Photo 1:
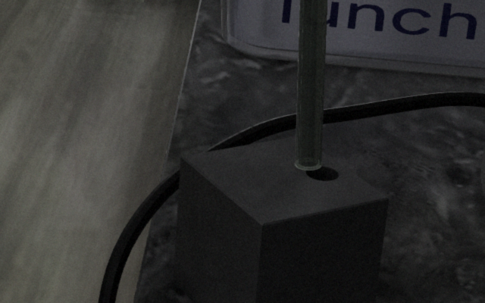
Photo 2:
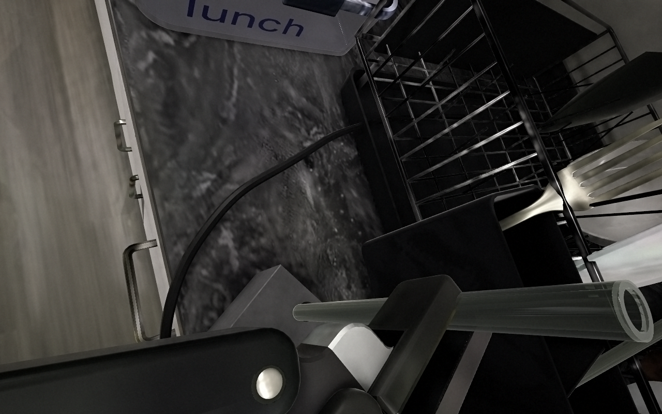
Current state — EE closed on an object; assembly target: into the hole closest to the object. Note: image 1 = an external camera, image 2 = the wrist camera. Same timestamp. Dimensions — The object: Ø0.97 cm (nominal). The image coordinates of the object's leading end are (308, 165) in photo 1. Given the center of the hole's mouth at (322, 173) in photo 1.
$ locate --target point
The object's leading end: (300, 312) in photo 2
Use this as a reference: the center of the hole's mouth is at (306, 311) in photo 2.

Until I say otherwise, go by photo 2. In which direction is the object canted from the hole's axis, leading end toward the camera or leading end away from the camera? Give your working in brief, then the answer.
If it were straight, the object would be seen about 24° from end-on
It's seen about 20° from end-on
Its rear end leans 24 - 20 = 4° toward the camera, so its leading end points away from the camera
=> away

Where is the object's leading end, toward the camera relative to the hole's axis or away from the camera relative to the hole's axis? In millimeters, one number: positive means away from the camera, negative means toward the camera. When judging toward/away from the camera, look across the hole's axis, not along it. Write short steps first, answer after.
Photo 2: leading end at (300, 312), hole at (306, 311)
Photo 1: leading end at (308, 165), hole at (322, 173)
Let g be the gap along the axis, d the offset away from photo 2's camera, and s the offset downward in photo 2
s ≈ 0.4 mm
In photo 2 it looks -4.1 mm out along the axis: 0.43 g + 0.9 d = -4.1
In photo 1 it looks 2.5 mm out along the axis: 0.91 g - 0.12 d - 0.41 s = 2.5
Solving: g = 2.2 mm, d = -5.6 mm
=> -5.6
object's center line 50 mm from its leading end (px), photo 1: (312, 34)
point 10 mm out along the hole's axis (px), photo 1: (325, 148)
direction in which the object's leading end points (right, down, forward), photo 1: [-0.01, 0.92, 0.39]
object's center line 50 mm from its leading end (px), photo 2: (336, 312)
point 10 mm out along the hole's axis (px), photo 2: (313, 311)
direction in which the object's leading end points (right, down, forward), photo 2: [-0.44, 0.31, 0.85]
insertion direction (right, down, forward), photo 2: [-0.50, 0.29, 0.82]
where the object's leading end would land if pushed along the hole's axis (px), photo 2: (298, 312)
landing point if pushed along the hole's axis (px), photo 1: (307, 170)
